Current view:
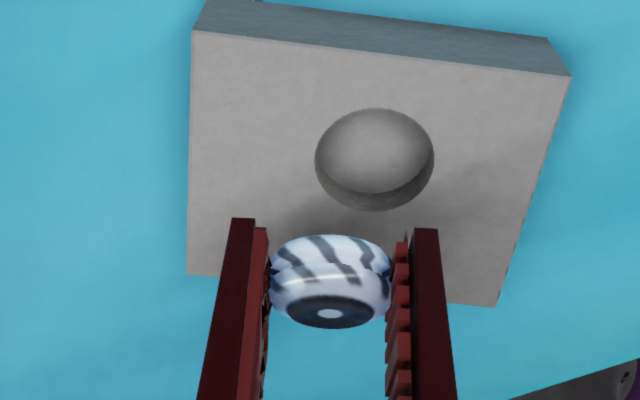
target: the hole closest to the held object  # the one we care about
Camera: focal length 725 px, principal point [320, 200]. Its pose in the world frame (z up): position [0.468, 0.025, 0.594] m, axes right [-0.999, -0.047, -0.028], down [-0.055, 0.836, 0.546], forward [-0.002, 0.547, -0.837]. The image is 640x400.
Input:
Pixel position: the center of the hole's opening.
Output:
[374, 162]

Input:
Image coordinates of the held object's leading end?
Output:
[332, 252]

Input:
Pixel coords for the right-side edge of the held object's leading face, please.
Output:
[386, 253]

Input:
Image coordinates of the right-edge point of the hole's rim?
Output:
[434, 160]

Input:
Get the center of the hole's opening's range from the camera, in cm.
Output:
14.5 cm

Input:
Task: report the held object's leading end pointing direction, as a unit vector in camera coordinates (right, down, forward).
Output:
[0.04, -0.86, 0.50]

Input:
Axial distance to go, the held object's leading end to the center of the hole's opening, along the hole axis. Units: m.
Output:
0.019 m

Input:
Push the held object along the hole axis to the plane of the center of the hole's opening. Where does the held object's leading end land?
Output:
[333, 196]

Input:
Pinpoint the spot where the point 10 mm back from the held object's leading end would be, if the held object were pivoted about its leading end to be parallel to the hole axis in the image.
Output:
[331, 287]

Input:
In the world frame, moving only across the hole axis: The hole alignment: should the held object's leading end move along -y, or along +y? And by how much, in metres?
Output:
-y, 0.009 m

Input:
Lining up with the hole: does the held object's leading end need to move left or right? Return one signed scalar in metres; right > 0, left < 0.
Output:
0.008

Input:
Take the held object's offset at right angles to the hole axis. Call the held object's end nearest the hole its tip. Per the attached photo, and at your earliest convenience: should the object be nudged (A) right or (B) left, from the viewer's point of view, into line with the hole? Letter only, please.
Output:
A

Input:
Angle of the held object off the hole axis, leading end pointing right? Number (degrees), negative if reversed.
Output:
2

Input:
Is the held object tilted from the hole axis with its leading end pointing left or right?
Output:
Right

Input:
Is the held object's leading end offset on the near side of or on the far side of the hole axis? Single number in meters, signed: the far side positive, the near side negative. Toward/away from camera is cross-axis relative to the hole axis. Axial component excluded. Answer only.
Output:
0.008

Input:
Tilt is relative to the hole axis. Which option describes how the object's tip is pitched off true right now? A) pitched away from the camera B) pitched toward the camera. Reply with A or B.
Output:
B

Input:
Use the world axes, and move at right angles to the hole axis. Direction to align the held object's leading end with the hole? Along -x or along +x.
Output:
-x

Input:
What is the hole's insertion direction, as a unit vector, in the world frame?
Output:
[0.00, 0.00, -1.00]
